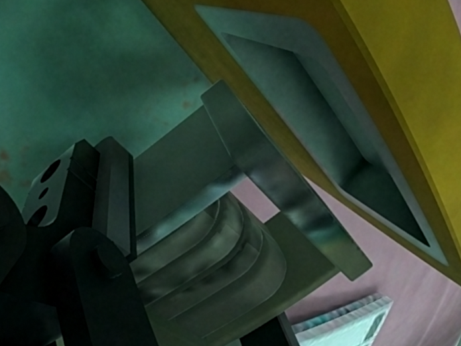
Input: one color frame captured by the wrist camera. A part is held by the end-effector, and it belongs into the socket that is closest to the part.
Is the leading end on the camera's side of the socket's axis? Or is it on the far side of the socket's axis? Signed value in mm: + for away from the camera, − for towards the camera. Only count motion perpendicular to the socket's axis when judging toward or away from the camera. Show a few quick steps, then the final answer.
Leading end at (303, 178), socket at (335, 148)
Gap along the axis ≈ 7.1 mm
Pushed straight in, it lands at (324, 156)
Its miss has a component of 13.2 px away from the camera
Scale that way ≈ 0.9 px/mm
Offset = 13.2 / 0.9 = 14.7 mm
So: 14.7

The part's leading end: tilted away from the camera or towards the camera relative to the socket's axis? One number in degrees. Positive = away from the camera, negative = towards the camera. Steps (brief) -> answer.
If it were straight, the part would be seen about 84° from end-on
It's seen about 91° from end-on
Its tail end leans 91 - 84 = 7° away from the camera, so its leading end points towards the camera
So: -7

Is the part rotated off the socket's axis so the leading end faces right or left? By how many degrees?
8 degrees right

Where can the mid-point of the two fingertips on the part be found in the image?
(167, 236)

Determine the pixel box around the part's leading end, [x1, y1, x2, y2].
[220, 75, 375, 267]

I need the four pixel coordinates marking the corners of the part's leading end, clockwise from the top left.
(220, 75), (324, 201), (375, 267), (264, 134)

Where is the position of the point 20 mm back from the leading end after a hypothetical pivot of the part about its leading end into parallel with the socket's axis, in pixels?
(242, 238)
